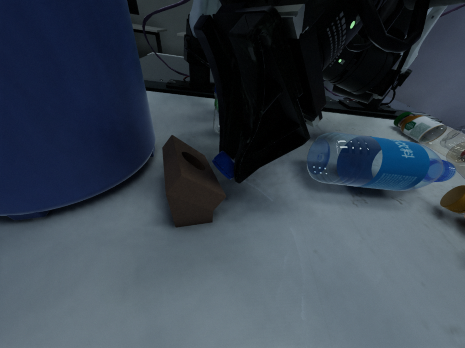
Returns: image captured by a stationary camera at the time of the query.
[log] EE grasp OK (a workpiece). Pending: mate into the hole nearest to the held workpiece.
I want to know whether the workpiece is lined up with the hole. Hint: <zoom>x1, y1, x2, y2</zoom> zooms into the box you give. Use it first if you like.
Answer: <zoom>140, 110, 260, 230</zoom>
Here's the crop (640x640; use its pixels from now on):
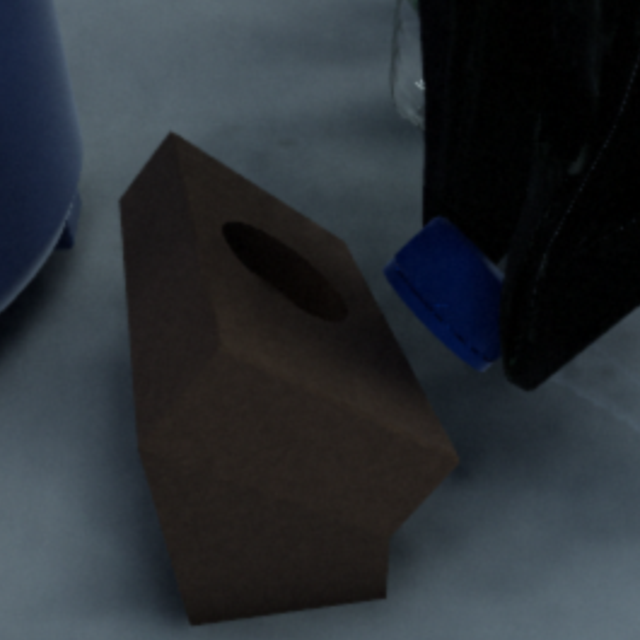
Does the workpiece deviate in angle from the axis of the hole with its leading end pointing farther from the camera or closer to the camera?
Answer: Closer
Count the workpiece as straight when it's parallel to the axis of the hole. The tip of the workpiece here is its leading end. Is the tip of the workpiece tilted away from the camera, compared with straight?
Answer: No
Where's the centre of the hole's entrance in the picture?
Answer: (287, 271)
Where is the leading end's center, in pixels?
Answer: (434, 318)
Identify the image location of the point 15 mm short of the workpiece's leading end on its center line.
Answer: (488, 267)
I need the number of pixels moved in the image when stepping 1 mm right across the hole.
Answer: 5.1
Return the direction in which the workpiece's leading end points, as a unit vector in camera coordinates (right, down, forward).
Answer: [-0.72, 0.68, 0.11]
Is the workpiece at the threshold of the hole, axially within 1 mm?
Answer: No
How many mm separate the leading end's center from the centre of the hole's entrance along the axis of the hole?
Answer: 12.3 mm
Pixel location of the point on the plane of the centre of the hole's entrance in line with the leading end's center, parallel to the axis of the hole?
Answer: (396, 362)
